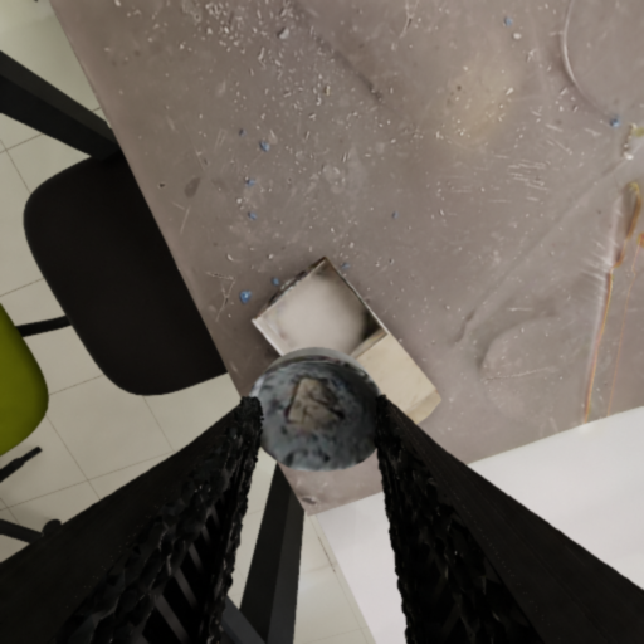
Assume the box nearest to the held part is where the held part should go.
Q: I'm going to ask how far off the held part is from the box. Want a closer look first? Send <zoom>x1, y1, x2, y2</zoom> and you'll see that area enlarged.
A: <zoom>140, 190, 450, 500</zoom>
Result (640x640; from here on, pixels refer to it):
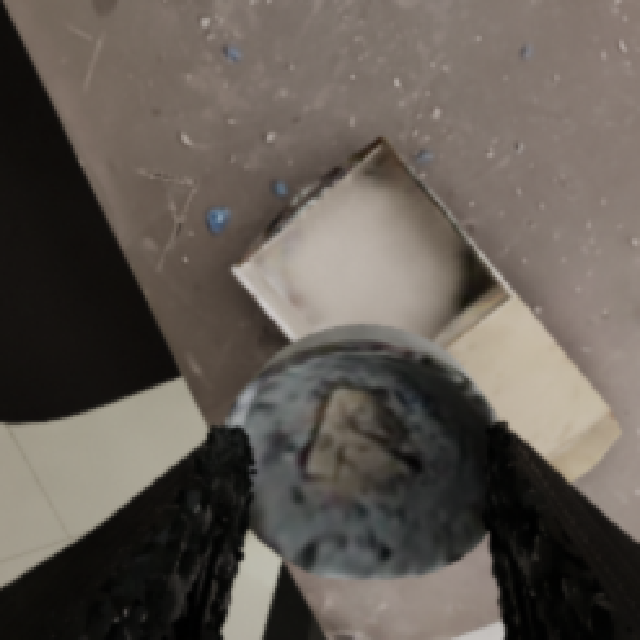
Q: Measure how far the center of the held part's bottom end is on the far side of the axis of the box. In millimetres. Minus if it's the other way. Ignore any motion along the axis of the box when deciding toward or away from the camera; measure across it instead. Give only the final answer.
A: 23
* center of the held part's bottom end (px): (365, 432)
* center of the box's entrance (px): (373, 284)
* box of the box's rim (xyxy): [233, 140, 512, 414]
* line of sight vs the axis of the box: 13 degrees
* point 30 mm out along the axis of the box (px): (370, 317)
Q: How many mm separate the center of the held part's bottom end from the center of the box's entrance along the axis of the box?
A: Can't tell exactly when looking along the axis: probably 25 to 40 mm. A side view would settle it.
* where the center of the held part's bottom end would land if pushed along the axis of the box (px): (369, 370)
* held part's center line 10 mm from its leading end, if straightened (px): (363, 459)
